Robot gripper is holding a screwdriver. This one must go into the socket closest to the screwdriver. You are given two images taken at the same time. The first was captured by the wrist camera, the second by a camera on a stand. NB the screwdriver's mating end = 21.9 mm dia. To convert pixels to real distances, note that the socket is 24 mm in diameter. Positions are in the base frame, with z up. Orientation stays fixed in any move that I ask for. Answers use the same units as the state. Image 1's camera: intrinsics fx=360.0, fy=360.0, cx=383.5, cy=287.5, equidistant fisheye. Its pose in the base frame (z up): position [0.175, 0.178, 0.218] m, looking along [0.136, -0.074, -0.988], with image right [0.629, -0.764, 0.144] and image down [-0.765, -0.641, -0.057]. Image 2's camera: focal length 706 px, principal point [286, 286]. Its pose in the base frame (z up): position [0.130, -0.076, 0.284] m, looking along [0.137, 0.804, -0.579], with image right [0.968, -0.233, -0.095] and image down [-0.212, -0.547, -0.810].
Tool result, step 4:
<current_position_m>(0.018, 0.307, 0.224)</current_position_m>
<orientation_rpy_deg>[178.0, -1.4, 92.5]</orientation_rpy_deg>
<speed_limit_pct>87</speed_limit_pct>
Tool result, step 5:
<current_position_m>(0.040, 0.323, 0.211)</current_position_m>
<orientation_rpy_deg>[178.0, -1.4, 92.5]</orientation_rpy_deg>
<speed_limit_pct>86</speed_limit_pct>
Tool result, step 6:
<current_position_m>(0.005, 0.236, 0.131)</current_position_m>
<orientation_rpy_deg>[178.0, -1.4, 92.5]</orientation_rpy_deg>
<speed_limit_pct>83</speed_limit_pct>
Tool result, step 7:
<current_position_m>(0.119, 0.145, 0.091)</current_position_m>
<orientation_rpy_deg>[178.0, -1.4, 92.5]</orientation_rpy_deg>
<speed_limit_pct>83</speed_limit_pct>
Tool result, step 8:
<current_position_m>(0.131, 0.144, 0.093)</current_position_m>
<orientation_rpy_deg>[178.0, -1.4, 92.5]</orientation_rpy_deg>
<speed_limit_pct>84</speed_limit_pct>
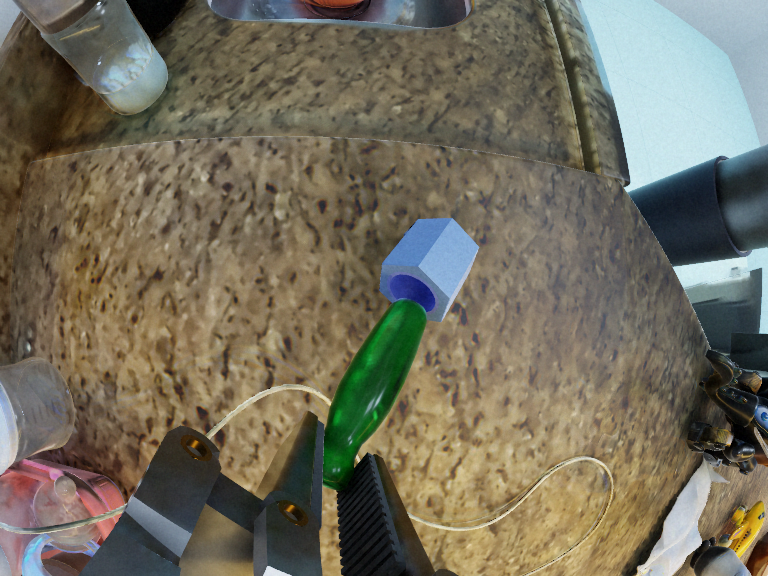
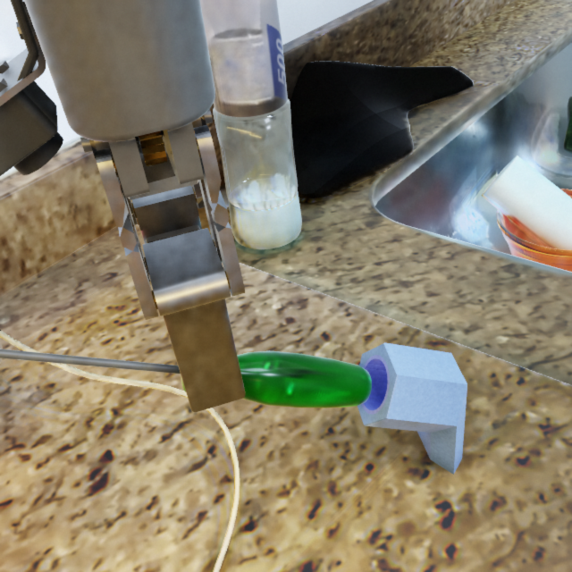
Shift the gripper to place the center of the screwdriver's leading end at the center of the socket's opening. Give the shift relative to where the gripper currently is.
(0.005, 0.003, -0.003)
